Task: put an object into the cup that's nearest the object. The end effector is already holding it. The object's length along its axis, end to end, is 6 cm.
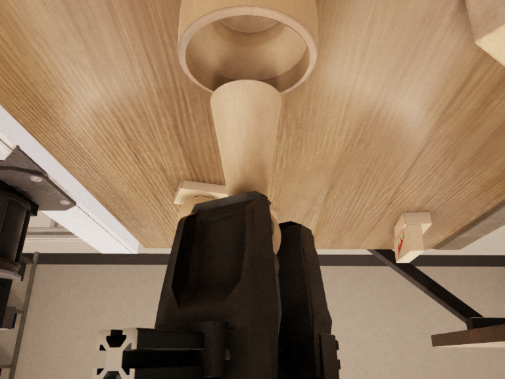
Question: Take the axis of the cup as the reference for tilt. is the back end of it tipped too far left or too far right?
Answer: right

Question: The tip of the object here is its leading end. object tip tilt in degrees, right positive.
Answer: -2

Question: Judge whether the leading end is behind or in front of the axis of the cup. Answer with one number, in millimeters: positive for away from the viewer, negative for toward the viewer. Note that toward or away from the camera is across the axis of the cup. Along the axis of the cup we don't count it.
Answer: 8.2

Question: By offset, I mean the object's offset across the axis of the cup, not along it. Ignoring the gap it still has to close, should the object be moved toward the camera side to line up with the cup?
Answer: Yes

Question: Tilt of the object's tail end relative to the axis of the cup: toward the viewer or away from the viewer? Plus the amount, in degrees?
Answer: Toward, 1°

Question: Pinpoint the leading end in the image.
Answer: [246, 101]

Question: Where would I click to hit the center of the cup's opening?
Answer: [247, 61]

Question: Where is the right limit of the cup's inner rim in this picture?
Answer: [309, 62]

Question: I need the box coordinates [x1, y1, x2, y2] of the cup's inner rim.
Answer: [185, 14, 309, 97]

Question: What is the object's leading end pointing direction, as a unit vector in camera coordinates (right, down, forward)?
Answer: [-0.02, -0.92, 0.39]

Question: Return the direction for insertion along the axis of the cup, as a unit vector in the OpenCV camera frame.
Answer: [0.01, -0.93, 0.37]

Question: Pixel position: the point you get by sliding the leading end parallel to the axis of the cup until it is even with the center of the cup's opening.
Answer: [246, 76]

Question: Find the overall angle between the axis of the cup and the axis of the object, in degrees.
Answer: 2°
